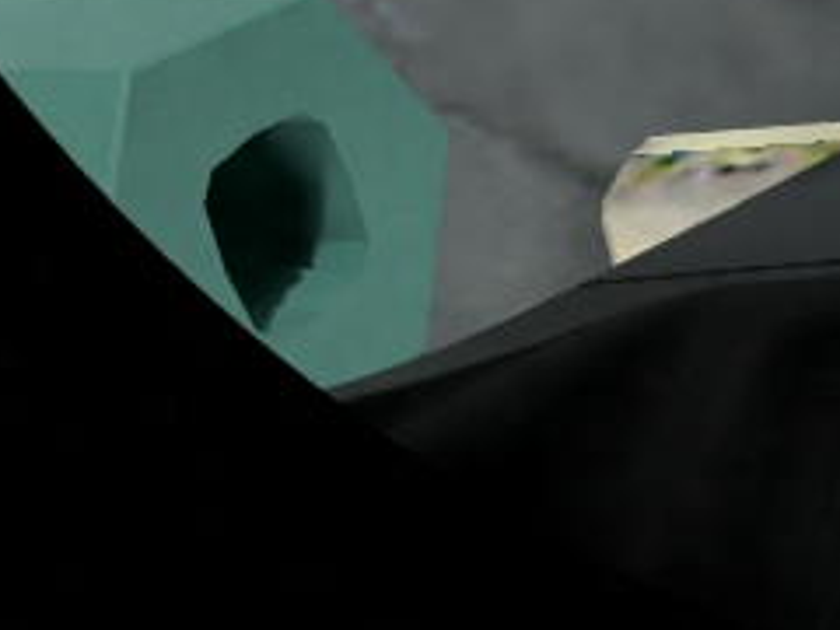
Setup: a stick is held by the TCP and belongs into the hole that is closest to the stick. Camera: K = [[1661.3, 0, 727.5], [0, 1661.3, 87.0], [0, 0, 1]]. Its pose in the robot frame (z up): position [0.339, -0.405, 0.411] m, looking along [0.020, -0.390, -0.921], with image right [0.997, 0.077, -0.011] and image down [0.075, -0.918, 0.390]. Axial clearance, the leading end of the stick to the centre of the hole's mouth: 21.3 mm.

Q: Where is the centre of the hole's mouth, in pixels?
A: [291, 225]

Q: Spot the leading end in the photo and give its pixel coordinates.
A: [633, 235]

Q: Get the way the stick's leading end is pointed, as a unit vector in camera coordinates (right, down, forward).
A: [-0.91, 0.08, 0.41]

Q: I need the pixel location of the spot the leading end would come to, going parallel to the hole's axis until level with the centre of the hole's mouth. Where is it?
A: [381, 216]

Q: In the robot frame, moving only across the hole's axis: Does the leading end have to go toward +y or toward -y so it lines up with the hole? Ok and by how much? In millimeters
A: 2.1 mm +y

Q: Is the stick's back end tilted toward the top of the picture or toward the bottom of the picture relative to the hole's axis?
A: Up

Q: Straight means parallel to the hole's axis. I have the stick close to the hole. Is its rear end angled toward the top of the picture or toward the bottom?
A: Top

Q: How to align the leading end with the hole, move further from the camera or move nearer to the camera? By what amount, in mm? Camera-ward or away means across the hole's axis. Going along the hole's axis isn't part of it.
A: 7.7 mm nearer

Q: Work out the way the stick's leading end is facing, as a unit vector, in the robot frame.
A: [-0.89, -0.30, -0.33]

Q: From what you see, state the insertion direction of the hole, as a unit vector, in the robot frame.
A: [-0.82, -0.27, -0.51]

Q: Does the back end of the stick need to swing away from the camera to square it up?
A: No

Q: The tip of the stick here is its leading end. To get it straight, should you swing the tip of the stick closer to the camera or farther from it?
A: farther
